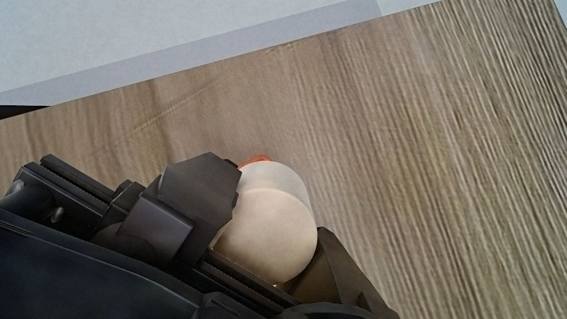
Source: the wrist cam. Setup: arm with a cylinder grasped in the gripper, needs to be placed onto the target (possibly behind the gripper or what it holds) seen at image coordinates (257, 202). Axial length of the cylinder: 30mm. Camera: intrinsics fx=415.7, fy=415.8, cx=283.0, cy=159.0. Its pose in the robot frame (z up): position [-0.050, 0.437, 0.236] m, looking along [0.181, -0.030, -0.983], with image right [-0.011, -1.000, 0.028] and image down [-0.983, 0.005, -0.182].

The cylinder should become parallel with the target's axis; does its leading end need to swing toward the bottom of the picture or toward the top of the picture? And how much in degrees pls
down, 24 degrees
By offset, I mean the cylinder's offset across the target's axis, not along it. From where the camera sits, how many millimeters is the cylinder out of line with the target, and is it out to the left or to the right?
4 mm, to the right
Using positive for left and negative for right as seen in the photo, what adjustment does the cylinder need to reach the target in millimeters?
+4 mm
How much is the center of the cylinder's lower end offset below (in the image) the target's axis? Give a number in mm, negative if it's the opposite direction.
3
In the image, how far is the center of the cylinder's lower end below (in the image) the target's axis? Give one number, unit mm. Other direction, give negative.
3
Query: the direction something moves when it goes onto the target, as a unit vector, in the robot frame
[0.00, 0.00, -1.00]
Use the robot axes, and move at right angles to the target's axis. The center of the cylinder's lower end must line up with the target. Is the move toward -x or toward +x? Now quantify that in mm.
+x, 3 mm
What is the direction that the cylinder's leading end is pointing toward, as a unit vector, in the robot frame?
[0.41, 0.02, -0.91]
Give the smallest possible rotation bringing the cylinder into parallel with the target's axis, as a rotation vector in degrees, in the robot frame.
[-1, 24, 0]
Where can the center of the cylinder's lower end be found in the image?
[265, 201]
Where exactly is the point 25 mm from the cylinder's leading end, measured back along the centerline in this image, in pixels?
[265, 231]
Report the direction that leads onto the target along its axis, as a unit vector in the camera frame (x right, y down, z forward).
[-0.03, 0.18, 0.98]
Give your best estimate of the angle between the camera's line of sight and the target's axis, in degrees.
5 degrees
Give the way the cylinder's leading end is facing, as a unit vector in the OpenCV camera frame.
[-0.05, -0.24, 0.97]
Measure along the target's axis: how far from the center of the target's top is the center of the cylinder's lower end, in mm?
Unclear from nearly end-on: about 26 to 45 mm. A side view would settle it.
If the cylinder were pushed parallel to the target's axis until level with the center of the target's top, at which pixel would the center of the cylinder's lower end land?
[266, 208]
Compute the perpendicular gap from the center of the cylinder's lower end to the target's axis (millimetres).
5 mm
